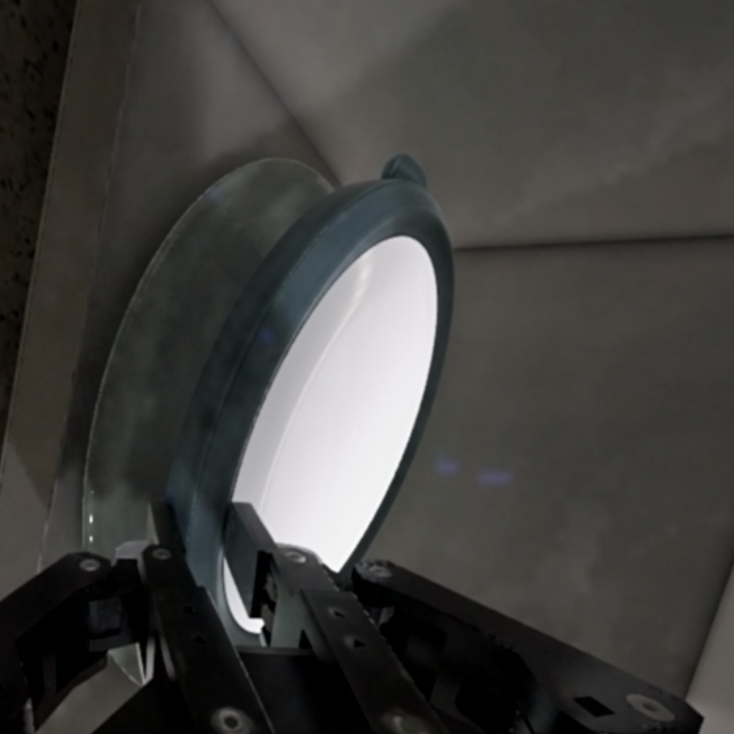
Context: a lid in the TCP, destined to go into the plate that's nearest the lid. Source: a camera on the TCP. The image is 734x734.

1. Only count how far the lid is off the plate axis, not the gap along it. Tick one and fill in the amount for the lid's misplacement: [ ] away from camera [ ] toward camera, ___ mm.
Toward camera, 9.5 mm

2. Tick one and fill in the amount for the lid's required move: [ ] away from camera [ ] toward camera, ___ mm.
Away from camera, 9.5 mm

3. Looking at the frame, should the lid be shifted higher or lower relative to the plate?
Lower

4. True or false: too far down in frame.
False

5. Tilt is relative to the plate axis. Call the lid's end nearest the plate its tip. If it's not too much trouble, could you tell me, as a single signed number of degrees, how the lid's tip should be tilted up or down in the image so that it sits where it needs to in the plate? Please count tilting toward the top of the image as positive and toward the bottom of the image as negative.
-6.9°

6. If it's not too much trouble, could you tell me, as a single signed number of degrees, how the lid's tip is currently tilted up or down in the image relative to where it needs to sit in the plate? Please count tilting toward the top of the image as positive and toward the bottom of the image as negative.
+6.9°

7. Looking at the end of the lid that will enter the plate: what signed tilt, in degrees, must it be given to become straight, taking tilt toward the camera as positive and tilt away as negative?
1.9°

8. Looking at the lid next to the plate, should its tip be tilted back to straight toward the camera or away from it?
Its tip should be tilted back toward the camera.
